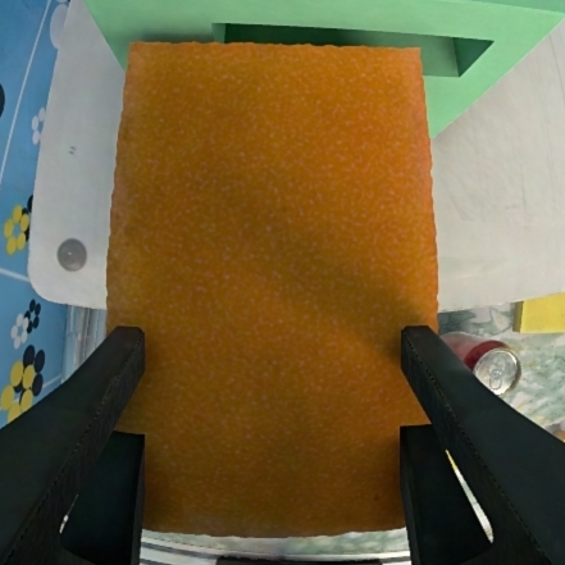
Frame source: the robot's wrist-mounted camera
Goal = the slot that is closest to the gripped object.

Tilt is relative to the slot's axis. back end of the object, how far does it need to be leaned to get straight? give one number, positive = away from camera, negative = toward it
-4°
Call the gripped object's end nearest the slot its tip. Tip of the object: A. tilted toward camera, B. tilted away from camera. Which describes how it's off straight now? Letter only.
A
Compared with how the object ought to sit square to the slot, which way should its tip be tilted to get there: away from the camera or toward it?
Away from the camera
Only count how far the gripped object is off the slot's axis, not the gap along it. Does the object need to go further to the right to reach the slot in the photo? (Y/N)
Y
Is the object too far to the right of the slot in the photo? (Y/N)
N
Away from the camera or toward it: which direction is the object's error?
Toward the camera.
